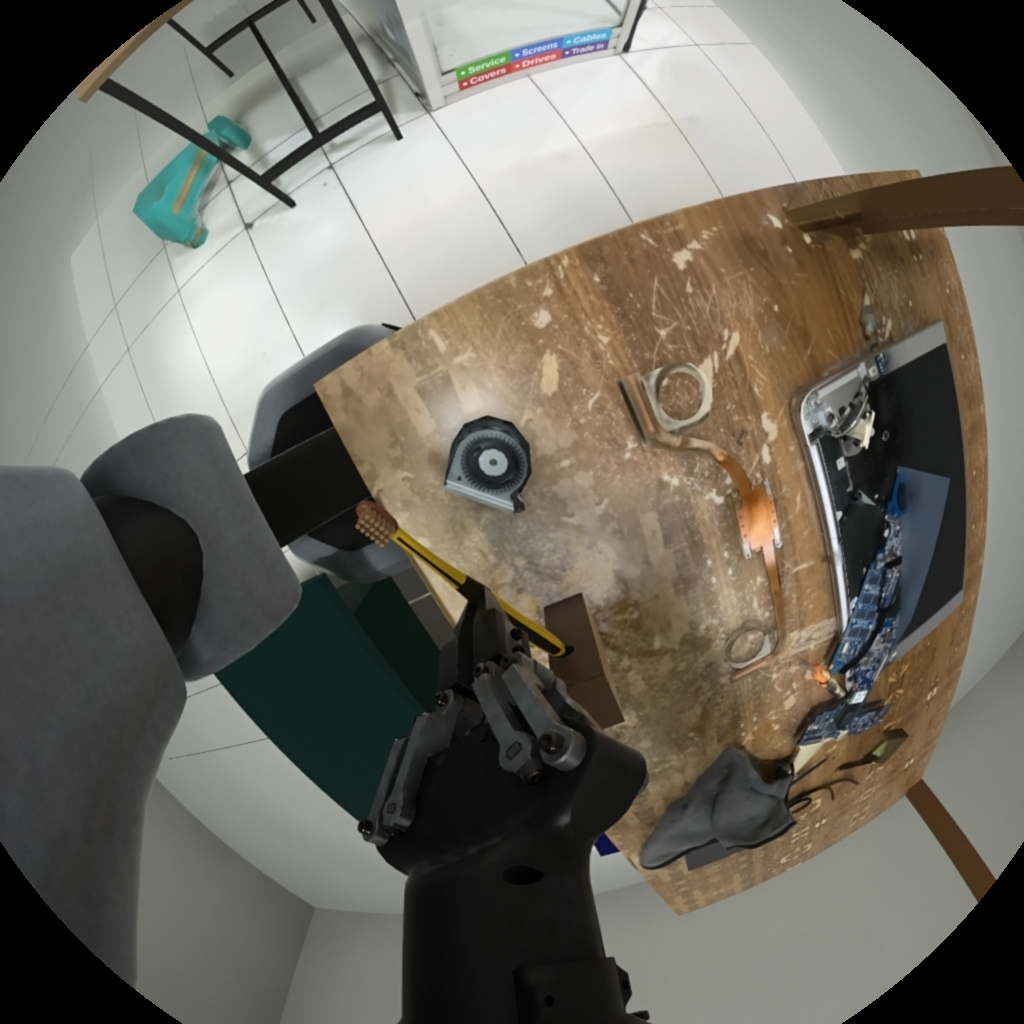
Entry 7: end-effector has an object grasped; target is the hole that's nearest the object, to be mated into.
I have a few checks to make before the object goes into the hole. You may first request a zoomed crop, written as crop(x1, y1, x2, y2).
crop(510, 590, 610, 690)
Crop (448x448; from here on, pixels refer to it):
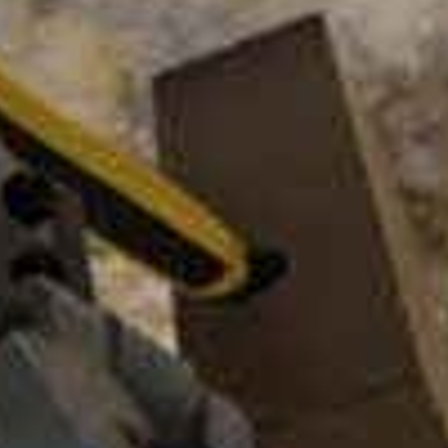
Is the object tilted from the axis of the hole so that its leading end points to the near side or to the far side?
far side
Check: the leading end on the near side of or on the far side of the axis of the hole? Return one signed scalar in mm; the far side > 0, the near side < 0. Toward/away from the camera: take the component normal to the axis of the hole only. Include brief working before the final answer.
Leading end at (234, 281), hole at (243, 276)
Gap along the axis ≈ 3.4 mm
Pushed straight in, it lands at (243, 299)
Its miss has a component of 21.1 px to the near side
Scale that way ≈ 4.34 px/mm
Offset = 21.1 / 4.34 = 4.9 mm
So: -4.9
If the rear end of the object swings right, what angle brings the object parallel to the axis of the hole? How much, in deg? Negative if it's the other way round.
21
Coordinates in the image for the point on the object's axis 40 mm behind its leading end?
(27, 140)
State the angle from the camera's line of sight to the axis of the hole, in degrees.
55°
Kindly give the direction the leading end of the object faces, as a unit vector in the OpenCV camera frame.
[0.67, 0.60, 0.44]
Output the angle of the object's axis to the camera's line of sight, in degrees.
47°
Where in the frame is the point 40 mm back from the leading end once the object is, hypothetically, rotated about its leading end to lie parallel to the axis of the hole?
(114, 34)
